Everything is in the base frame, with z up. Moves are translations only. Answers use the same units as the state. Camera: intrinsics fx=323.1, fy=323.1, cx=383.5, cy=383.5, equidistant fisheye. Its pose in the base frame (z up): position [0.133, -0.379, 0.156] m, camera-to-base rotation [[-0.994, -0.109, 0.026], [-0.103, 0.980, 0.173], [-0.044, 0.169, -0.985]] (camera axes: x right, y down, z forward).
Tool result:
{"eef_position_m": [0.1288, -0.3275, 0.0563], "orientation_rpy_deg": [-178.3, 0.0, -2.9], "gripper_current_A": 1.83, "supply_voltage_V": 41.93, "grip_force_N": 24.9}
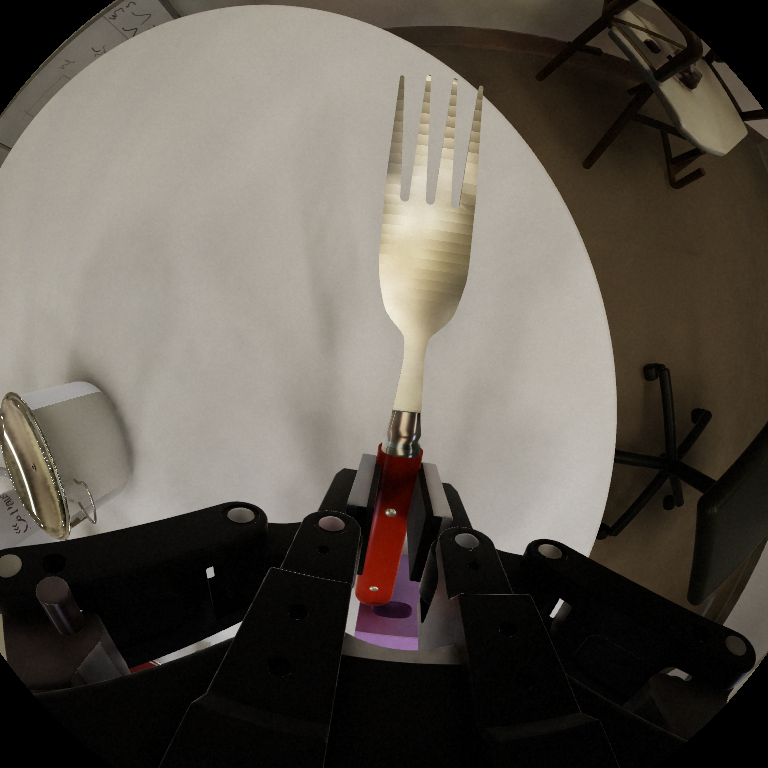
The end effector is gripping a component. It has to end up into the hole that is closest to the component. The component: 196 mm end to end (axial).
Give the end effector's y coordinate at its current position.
-0.3275 m
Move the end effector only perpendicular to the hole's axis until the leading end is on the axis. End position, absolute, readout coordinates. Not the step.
[0.1191, -0.3273, 0.0593]
